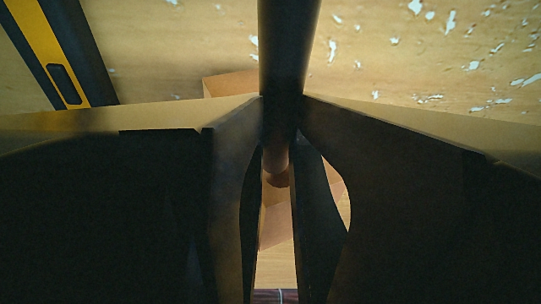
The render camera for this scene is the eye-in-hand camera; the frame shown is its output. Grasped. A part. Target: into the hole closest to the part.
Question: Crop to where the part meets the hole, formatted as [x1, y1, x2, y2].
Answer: [200, 50, 360, 210]
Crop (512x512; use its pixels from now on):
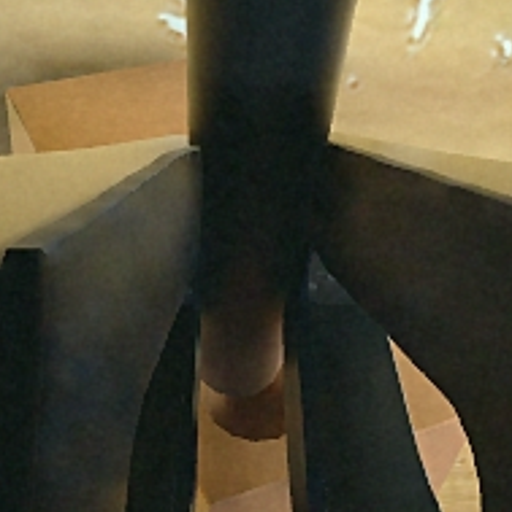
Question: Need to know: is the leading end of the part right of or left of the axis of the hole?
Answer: left
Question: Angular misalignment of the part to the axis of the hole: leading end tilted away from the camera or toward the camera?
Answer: away
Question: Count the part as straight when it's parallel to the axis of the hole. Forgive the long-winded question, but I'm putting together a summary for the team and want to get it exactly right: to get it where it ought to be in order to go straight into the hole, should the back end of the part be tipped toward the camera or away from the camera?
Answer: Away
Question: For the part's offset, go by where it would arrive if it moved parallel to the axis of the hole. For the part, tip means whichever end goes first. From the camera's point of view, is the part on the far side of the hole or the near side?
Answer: The far side
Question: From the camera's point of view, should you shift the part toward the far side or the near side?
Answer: The near side
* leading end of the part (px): (236, 359)
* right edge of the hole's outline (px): (305, 408)
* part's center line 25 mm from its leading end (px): (246, 257)
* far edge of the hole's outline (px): (261, 360)
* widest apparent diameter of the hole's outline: 101 px
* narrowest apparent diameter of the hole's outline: 80 px
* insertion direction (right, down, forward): [-0.09, 0.65, 0.75]
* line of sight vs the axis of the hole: 37°
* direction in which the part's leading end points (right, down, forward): [-0.02, 0.43, 0.90]
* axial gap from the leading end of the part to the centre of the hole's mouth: 5.4 mm
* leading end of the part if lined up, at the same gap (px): (259, 372)
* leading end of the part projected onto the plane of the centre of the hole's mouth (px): (232, 385)
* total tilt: 16°
